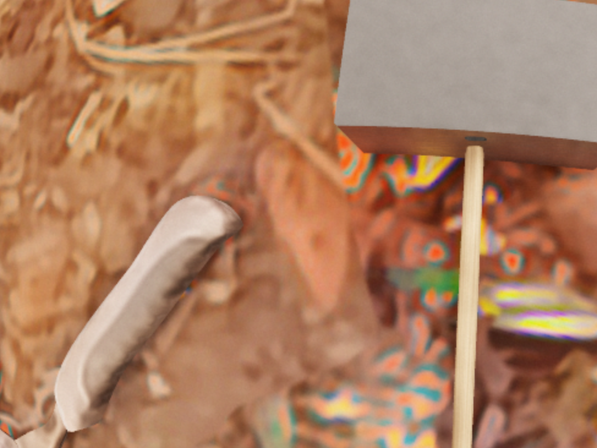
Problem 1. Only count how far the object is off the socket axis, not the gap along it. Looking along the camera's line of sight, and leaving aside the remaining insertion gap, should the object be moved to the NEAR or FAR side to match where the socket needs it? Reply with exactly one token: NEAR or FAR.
NEAR
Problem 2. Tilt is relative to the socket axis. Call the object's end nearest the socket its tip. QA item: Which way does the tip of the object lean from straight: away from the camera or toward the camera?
The tip leans 5° away from the camera.
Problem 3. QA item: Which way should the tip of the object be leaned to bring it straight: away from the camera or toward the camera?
The tip should be leaned 5° toward the camera.
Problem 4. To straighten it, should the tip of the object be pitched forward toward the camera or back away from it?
The tip should be pitched forward toward the camera.
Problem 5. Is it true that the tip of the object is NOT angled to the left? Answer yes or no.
no
